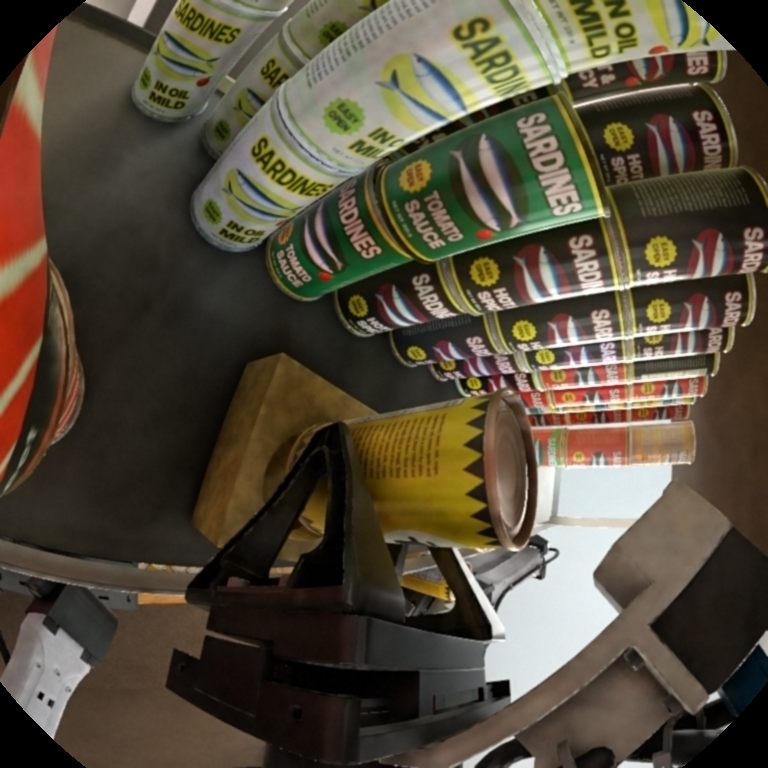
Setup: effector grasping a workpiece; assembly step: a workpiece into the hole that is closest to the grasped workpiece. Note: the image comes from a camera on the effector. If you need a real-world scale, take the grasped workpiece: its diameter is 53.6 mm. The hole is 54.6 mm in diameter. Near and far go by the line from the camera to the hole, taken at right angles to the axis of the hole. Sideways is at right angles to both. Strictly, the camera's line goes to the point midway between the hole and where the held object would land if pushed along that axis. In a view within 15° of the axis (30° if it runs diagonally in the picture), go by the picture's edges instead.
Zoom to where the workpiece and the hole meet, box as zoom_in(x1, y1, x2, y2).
zoom_in(150, 310, 570, 730)
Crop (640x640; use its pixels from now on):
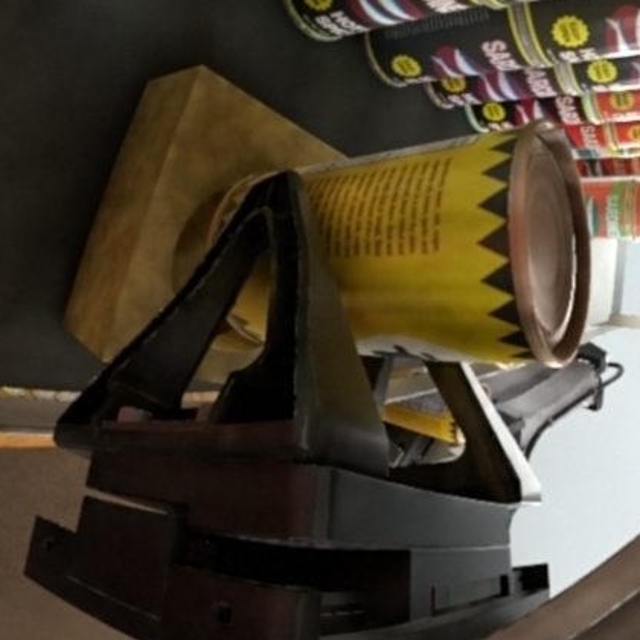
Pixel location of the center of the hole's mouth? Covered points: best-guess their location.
(247, 269)
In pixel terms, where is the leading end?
(277, 258)
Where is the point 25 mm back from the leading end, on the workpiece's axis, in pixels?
(339, 256)
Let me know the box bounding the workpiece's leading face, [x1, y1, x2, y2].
[205, 172, 333, 343]
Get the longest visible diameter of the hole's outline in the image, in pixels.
170
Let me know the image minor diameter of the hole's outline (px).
136
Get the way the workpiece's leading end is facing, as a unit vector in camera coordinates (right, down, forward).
[-0.79, 0.20, 0.58]
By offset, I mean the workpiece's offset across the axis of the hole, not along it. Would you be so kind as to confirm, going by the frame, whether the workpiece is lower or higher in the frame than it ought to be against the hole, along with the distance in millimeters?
Higher, 5.6 mm
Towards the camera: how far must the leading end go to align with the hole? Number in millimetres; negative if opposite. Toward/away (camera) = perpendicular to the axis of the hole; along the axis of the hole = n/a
+3.3
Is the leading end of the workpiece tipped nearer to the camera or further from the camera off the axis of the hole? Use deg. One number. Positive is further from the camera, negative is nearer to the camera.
-1
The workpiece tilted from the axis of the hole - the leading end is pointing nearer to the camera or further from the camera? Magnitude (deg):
1° nearer
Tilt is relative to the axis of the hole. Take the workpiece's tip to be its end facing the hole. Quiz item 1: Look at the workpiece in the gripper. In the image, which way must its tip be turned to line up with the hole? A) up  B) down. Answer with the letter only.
A
